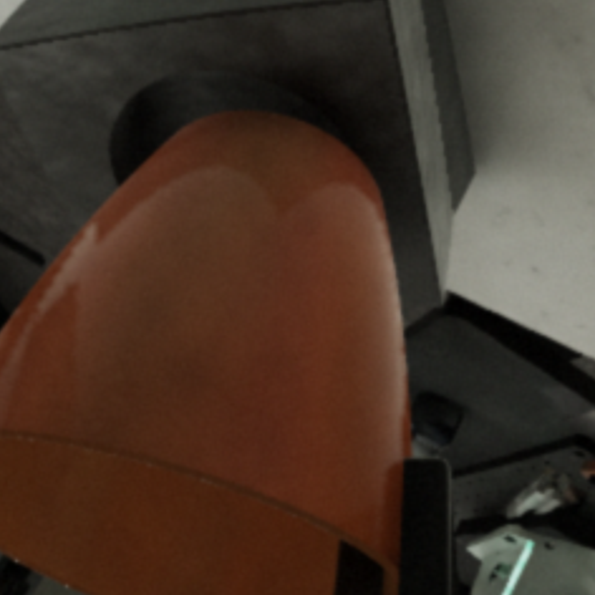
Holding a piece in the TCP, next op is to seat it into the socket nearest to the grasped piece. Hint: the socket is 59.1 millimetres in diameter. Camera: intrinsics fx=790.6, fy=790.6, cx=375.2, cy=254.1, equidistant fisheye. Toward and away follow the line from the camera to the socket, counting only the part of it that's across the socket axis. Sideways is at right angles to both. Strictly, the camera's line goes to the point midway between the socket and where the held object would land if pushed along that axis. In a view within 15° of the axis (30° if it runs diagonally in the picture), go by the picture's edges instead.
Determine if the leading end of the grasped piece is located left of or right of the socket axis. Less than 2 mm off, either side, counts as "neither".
right
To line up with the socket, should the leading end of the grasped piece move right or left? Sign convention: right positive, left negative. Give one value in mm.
-8
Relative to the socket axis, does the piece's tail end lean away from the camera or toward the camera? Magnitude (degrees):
0 degrees
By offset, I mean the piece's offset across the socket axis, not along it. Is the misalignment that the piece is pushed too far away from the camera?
No
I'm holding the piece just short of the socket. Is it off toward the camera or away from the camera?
It's off toward the camera.
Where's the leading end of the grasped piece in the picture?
(268, 200)
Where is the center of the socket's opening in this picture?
(233, 182)
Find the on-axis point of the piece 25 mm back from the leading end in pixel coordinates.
(238, 292)
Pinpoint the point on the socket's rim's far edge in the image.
(207, 261)
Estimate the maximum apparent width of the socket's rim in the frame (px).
266
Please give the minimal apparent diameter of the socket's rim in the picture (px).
188
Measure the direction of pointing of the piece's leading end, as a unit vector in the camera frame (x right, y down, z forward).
[0.14, -0.73, 0.67]
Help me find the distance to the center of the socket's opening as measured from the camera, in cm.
17.5 cm
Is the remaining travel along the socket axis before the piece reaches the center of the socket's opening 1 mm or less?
no
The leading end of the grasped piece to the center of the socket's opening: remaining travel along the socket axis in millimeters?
7 mm
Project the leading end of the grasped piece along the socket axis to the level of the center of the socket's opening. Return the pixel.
(275, 179)
